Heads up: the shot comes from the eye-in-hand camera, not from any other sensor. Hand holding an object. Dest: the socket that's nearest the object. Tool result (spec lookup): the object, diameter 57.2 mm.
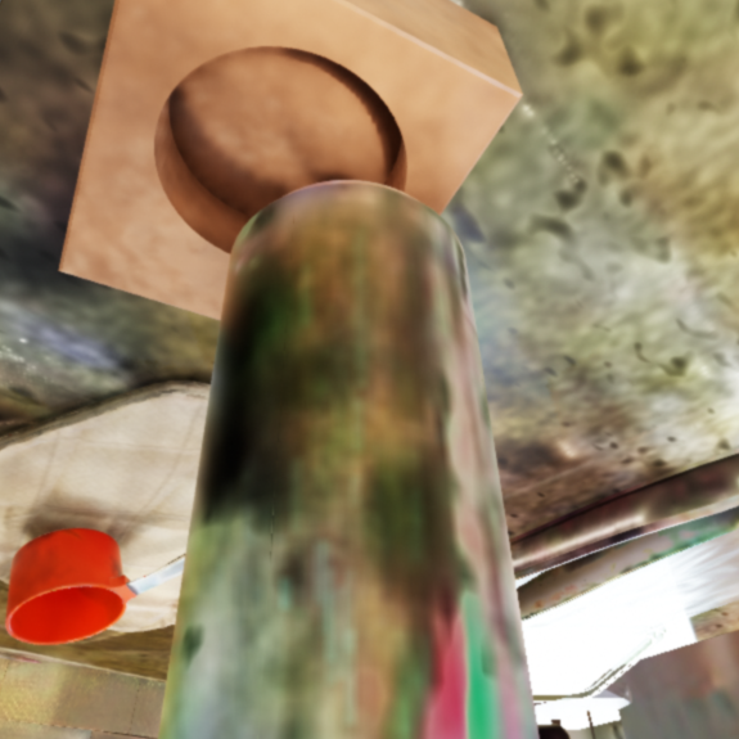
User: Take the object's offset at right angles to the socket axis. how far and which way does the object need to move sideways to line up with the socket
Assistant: 16.9 mm left
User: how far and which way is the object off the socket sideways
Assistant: 16.9 mm right
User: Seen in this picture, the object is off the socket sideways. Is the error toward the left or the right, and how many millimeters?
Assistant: Toward the right, 16.9 mm
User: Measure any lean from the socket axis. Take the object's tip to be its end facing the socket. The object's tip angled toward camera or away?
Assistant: toward
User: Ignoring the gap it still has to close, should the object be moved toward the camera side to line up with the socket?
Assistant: Yes
